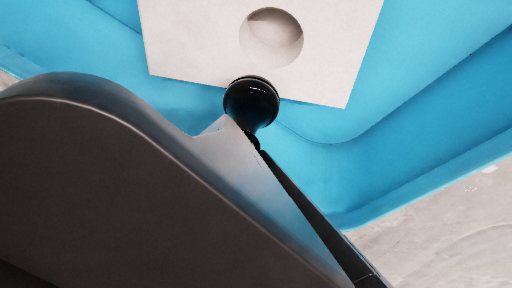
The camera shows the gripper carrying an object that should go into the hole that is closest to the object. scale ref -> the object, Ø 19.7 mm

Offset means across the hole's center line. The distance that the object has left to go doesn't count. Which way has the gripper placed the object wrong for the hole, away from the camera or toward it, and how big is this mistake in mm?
Away from the camera, 13.8 mm.
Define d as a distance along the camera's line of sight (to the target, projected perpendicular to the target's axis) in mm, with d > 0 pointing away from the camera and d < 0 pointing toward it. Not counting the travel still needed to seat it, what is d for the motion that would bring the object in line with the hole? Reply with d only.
-13.8
